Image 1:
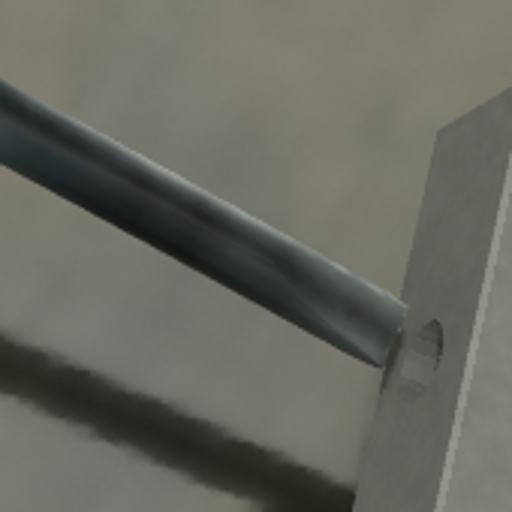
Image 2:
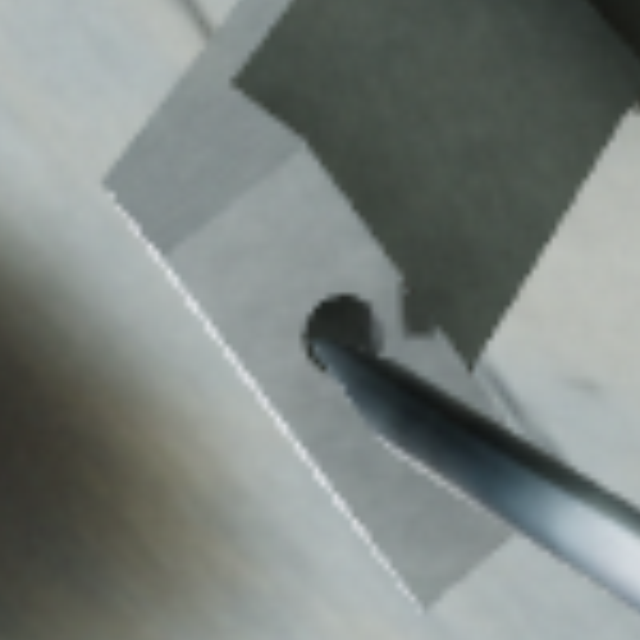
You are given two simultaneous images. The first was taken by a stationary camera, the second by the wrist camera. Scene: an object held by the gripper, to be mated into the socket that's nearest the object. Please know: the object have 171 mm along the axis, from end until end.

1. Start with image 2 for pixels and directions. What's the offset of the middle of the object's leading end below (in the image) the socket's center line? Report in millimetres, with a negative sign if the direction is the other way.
1.3
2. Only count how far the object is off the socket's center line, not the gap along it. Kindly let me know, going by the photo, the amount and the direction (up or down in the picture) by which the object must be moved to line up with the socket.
Up, 1.3 mm
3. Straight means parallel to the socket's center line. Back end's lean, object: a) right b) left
a
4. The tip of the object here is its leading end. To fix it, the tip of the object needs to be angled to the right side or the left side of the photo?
It needs to be angled to the right side.
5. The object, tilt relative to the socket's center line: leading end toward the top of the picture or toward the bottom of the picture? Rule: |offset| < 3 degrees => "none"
Up
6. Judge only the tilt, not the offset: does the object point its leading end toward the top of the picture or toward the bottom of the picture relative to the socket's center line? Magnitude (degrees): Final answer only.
Up, 4.2 degrees
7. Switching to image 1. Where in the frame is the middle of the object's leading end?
(395, 338)
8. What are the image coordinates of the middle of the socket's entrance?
(421, 362)
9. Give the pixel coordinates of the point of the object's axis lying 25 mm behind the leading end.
(113, 178)
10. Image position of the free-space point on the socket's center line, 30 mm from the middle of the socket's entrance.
(79, 219)
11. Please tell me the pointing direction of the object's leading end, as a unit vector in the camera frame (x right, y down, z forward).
[0.87, 0.50, 0.05]
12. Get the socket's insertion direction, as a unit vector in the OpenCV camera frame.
[0.88, 0.39, 0.28]
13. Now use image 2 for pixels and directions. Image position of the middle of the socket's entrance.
(344, 336)
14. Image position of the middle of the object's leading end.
(332, 364)
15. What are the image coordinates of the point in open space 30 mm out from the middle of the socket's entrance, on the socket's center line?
(437, 432)
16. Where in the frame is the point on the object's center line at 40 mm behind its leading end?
(593, 533)
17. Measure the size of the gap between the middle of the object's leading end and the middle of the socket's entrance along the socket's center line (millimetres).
3.5 mm
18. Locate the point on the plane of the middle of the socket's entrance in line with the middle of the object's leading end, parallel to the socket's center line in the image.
(323, 353)
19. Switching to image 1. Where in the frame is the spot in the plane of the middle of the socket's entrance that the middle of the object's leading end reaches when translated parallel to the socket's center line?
(435, 355)
